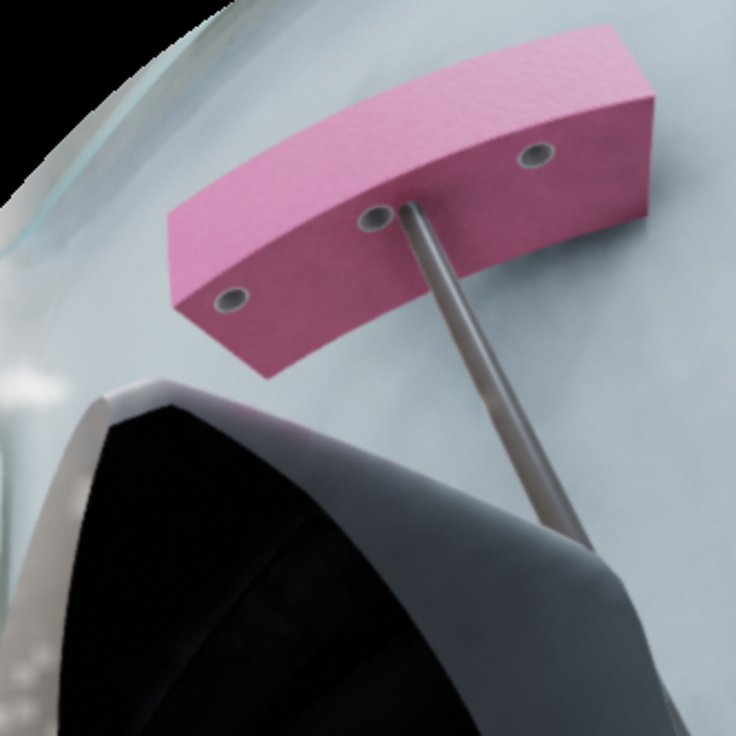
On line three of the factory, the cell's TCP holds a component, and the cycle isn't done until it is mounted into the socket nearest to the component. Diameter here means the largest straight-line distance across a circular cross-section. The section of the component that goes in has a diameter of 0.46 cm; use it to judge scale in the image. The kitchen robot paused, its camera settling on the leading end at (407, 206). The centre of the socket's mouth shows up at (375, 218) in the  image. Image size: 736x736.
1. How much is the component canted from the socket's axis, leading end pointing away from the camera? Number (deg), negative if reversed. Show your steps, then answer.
If it were straight, the component would be seen about 45° from end-on
It's seen about 48° from end-on
Its tail end leans 48 - 45 = 3° farther from the camera, so its leading end points closer to the camera
Answer: -3
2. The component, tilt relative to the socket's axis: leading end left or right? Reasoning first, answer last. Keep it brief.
Leading end at (407, 206)
50 mm back along its center line: (510, 421)
If it were straight, that would be at (480, 425)
The difference has a component of 31.0 px right
At about 6.84 px/mm, that's 31.0 / 6.84 = 4.5 mm
Its tail end leans asin(4.5 / 50) = 5° that way, so its leading end points left
Answer: left
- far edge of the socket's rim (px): (378, 227)
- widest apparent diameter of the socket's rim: 33 px
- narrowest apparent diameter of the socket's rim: 20 px
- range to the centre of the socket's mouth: 13.5 cm
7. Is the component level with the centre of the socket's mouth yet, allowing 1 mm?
yes
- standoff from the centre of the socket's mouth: 0.8 mm
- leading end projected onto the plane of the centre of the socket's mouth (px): (406, 204)
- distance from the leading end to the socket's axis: 5.6 mm
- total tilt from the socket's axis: 6°
